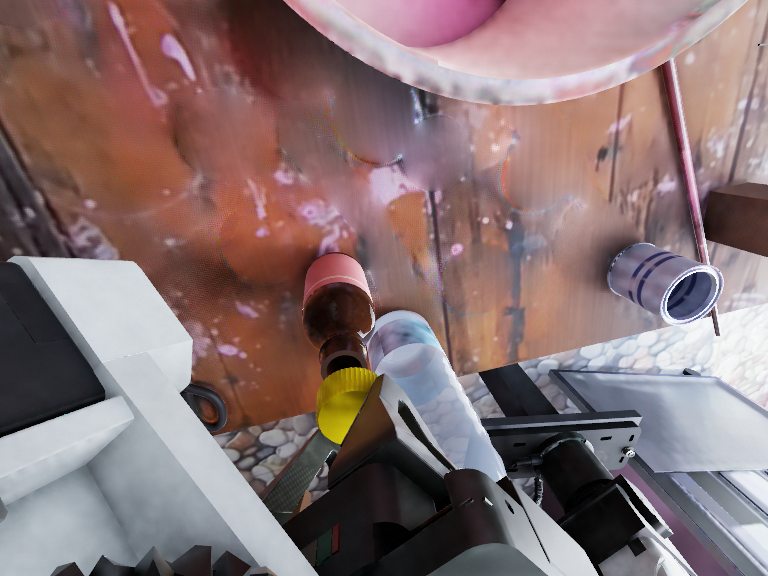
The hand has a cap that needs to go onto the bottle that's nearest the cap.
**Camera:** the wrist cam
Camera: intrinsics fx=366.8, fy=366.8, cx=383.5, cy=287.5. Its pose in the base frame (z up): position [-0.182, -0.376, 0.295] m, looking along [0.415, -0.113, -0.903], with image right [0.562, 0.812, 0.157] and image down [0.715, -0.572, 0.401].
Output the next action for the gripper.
Shift the cap 2.4 mm left and 10.1 mm to the far side. Then push it straight on.
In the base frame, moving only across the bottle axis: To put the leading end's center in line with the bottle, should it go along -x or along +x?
+x
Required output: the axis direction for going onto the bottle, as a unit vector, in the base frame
[0.00, 0.00, -1.00]
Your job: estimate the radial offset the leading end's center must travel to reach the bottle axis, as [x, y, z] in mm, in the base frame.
[7.3, -7.4, 0.0]
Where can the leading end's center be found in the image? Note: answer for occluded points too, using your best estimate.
x=352, y=396
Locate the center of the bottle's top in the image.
x=344, y=370
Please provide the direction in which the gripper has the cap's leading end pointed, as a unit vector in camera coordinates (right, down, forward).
[-0.13, -0.40, 0.91]
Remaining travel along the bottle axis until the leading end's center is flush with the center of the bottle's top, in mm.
33.5 mm
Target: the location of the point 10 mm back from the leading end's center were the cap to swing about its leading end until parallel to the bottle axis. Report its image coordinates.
x=354, y=412
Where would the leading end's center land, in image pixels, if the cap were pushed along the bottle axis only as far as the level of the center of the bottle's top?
x=347, y=353
